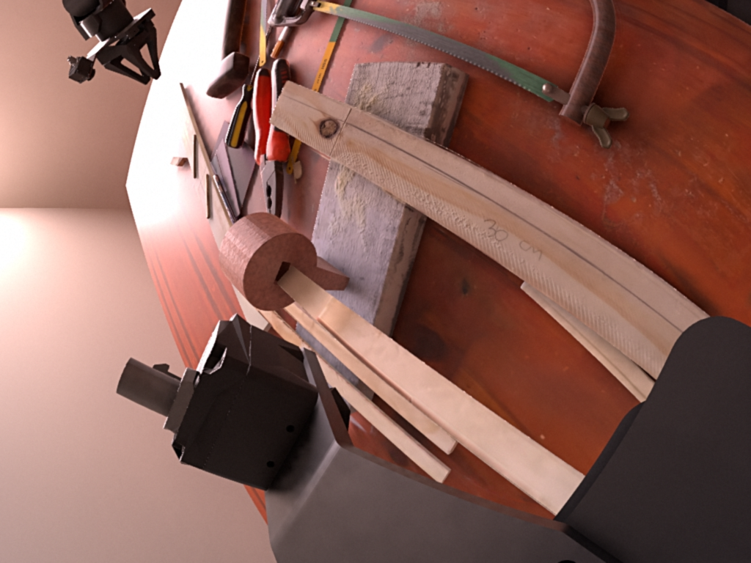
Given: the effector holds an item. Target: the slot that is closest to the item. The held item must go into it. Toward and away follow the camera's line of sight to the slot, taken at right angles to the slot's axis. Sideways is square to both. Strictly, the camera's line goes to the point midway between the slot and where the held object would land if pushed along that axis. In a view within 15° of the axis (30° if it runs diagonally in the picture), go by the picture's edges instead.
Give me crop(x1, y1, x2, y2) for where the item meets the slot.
crop(260, 230, 360, 330)
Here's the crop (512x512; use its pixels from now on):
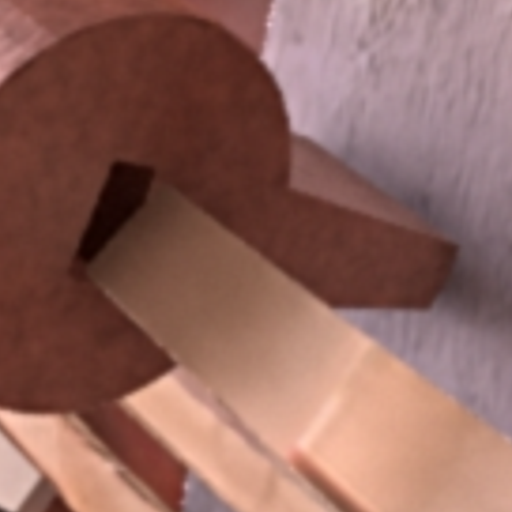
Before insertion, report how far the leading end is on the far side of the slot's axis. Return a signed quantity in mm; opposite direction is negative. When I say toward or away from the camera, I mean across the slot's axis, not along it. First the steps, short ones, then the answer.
Leading end at [135, 238], slot at [113, 224]
Gap along the axis ≈ 0.6 mm
Pushed straight in, it lands at [132, 236]
Its miss has a component of 23.0 px to the far side
Scale that way ≈ 5.31 px/mm
Offset = 23.0 / 5.31 = 4.3 mm
=> 4.3
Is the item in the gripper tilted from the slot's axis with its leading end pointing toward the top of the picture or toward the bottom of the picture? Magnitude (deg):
0°
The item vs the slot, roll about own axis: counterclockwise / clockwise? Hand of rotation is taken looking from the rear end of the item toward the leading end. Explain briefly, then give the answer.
Across its leading end, its midline runs from [93, 281] to [176, 194]
Matched to the slot, that would run from [115, 292] to [155, 182]
So it's rolled about 28° clockwise
=> clockwise
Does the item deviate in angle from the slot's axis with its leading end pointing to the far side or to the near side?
far side
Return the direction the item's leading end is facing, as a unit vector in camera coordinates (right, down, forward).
[-0.60, -0.36, 0.72]
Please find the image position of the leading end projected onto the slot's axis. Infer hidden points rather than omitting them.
[115, 225]
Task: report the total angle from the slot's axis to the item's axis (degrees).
11°
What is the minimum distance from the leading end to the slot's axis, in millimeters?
4.4 mm
